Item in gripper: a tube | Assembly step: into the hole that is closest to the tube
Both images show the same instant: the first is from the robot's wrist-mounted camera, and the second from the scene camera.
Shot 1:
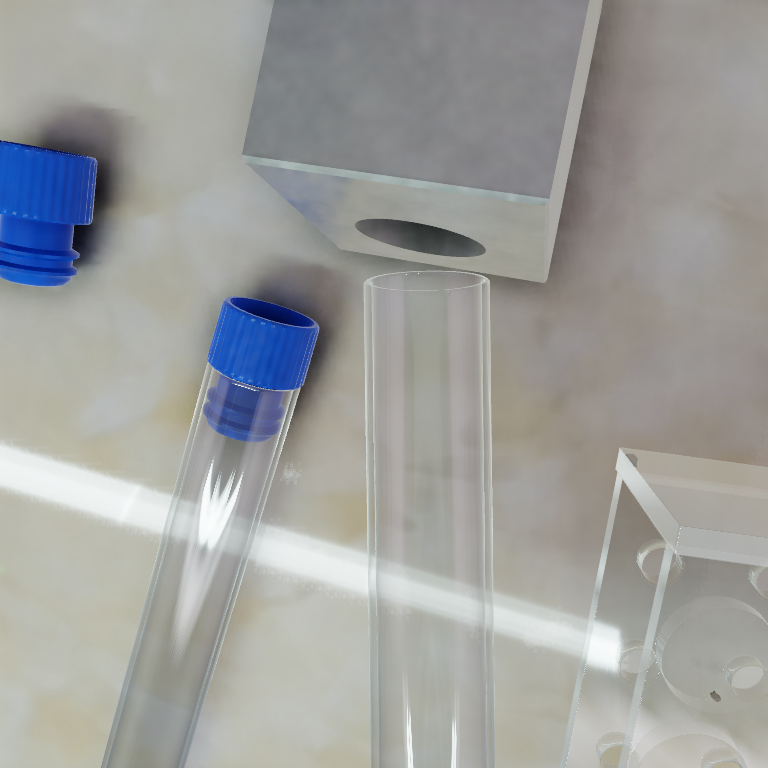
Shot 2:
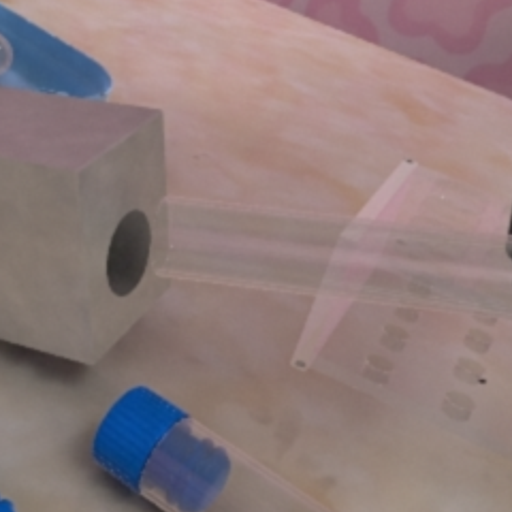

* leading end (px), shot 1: (426, 281)
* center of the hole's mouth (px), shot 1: (420, 239)
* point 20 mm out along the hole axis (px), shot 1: (388, 393)
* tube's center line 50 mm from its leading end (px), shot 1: (432, 699)
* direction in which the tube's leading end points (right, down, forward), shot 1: [-0.01, -1.00, 0.03]
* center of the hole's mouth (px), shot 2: (129, 253)
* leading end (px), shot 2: (162, 235)
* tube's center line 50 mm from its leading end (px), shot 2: (435, 268)
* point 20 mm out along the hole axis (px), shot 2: (225, 274)
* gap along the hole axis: 5.8 mm
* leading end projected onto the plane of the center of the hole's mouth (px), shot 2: (135, 229)
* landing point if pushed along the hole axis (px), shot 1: (435, 234)
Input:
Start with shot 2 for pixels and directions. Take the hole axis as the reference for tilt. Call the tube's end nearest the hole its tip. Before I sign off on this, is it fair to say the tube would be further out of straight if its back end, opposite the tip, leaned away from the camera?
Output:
Yes
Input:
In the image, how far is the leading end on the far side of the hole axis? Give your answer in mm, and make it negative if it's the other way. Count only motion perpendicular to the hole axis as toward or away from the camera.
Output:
0.2
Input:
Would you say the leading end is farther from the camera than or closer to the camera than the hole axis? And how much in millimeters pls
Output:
farther, 0.2 mm
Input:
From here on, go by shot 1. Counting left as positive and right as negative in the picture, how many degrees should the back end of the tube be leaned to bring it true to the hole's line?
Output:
12°
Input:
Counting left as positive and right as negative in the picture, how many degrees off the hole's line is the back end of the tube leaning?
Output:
-12°
